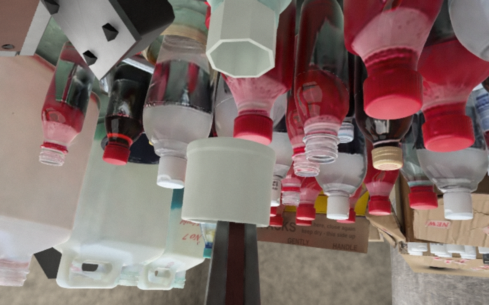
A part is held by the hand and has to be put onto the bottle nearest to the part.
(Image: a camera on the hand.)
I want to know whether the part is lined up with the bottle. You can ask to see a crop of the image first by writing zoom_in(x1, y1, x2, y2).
zoom_in(110, 0, 390, 280)
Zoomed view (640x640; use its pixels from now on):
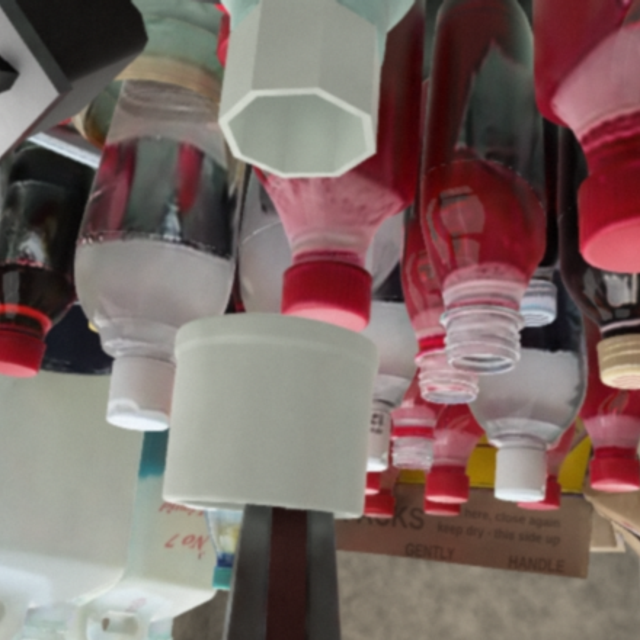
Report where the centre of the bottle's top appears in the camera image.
(298, 137)
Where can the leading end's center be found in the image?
(278, 338)
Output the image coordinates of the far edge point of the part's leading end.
(276, 362)
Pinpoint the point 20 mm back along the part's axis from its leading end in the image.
(266, 468)
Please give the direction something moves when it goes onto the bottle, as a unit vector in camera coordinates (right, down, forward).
[0.08, -0.94, 0.32]
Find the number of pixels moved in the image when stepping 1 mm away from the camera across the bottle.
3.6
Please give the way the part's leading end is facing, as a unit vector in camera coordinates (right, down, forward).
[0.08, -0.96, 0.26]
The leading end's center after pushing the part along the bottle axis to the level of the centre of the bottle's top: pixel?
(296, 158)
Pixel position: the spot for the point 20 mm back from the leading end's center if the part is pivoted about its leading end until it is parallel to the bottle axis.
(266, 467)
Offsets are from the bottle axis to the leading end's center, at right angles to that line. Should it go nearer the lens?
Yes
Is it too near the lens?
No
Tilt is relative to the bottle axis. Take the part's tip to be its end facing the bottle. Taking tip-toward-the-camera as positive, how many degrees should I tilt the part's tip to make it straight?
-4 degrees
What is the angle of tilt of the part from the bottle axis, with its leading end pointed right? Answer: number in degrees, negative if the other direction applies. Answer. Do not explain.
0
